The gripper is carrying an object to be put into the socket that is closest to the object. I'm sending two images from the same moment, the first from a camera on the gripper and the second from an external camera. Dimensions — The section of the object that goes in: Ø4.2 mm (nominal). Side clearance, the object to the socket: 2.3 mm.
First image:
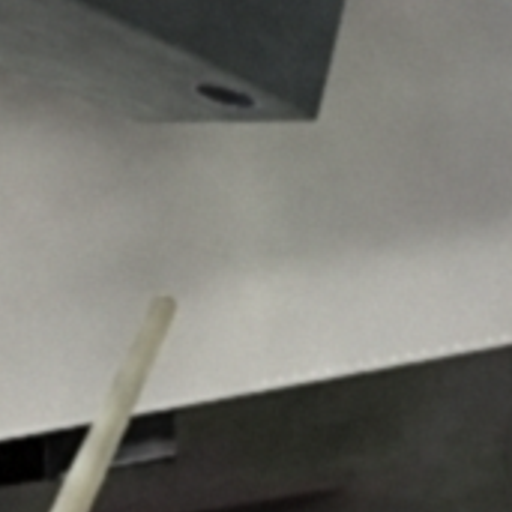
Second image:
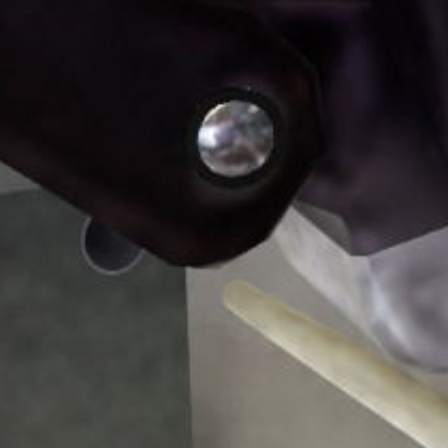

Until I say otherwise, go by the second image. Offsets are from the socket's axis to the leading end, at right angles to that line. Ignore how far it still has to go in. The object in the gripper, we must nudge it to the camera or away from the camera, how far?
To the camera, 1.2 mm.
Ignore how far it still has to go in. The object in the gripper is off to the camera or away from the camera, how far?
Away from the camera, 1.2 mm.
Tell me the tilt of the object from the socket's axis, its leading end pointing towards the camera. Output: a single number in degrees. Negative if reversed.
-12
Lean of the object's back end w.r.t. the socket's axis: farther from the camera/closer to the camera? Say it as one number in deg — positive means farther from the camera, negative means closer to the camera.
-12
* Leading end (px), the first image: (167, 298)
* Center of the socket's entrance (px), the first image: (225, 96)
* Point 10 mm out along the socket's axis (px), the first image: (207, 164)
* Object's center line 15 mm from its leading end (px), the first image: (122, 397)
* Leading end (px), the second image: (234, 294)
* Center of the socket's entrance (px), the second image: (115, 237)
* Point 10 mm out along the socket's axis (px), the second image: (152, 251)
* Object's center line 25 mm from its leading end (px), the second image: (307, 340)
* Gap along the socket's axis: 29.2 mm
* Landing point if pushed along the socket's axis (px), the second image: (119, 248)
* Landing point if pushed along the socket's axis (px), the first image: (220, 97)
